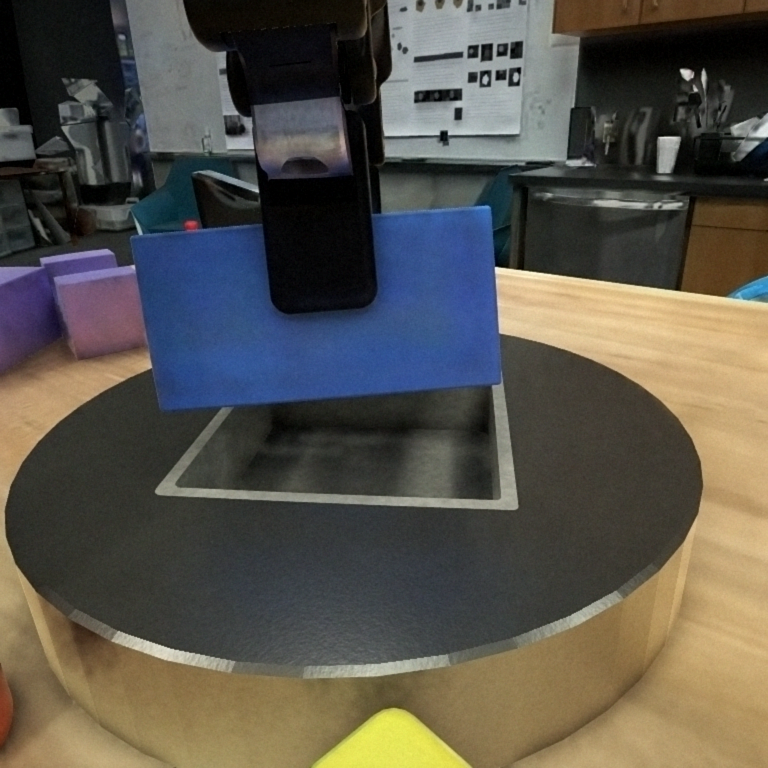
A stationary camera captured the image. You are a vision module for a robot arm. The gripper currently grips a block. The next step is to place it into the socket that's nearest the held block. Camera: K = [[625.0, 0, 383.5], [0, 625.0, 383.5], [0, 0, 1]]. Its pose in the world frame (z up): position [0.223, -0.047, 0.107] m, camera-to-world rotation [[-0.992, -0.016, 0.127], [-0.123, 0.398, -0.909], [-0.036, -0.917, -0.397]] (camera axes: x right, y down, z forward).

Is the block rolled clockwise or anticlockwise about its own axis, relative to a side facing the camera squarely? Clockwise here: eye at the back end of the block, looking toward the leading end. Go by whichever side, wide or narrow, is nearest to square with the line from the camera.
Clockwise
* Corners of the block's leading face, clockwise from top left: [155, 413], [240, 354], [465, 335], [503, 385]
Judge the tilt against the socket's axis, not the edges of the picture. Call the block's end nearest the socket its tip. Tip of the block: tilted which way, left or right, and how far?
2° to the right
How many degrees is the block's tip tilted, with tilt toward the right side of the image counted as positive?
2°
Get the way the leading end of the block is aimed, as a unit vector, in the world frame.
[-0.08, 0.18, -0.98]
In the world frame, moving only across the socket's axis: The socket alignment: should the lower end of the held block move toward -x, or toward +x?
-x
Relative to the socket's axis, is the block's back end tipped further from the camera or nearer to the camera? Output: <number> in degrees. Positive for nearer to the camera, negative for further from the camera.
-11
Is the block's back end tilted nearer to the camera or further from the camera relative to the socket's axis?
Further
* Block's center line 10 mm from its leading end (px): [338, 330]
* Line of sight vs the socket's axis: 64°
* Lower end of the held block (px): [342, 366]
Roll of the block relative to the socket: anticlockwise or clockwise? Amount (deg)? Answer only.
Anticlockwise, 7°
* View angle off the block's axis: 80°
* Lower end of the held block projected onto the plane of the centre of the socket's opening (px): [345, 416]
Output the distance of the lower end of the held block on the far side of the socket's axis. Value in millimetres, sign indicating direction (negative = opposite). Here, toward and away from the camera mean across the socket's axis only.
2
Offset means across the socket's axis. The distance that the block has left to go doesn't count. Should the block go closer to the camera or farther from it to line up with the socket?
Closer
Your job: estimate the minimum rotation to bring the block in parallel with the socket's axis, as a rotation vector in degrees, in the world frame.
[-10, -4, 0]
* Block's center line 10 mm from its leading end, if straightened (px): [340, 332]
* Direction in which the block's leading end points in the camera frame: [0.09, 0.97, 0.21]
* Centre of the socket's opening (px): [357, 418]
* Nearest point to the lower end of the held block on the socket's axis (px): [354, 368]
